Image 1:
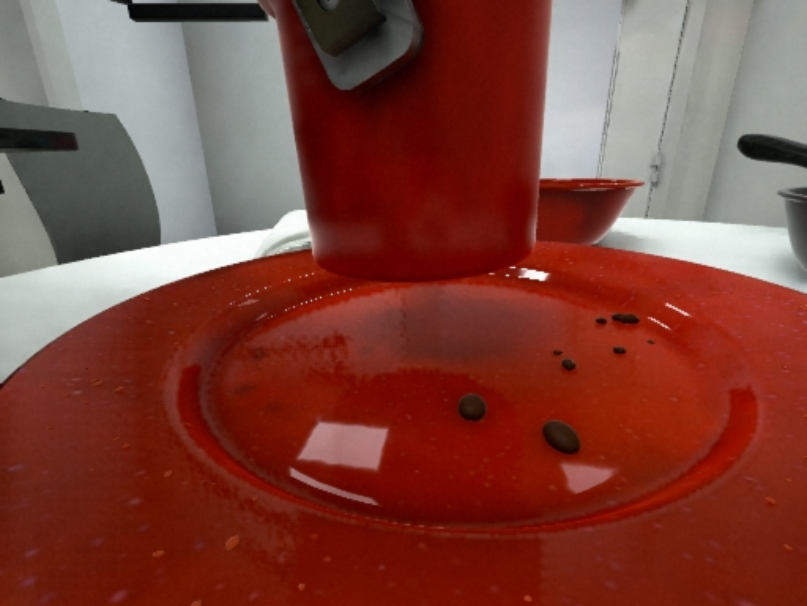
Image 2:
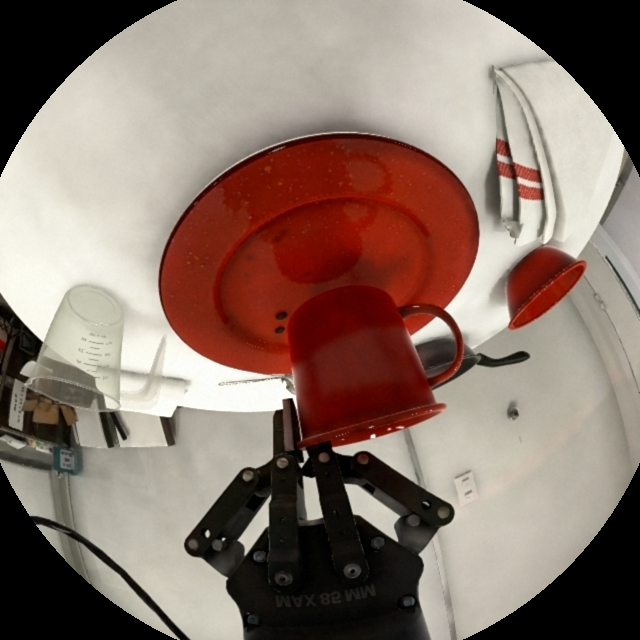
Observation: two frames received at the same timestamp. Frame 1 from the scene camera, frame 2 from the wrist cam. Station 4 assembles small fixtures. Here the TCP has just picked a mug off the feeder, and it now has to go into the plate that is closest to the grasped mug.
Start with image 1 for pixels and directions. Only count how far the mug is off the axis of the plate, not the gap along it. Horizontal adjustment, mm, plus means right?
1.1 mm
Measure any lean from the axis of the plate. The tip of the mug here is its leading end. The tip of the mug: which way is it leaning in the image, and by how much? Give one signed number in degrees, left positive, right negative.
-3°
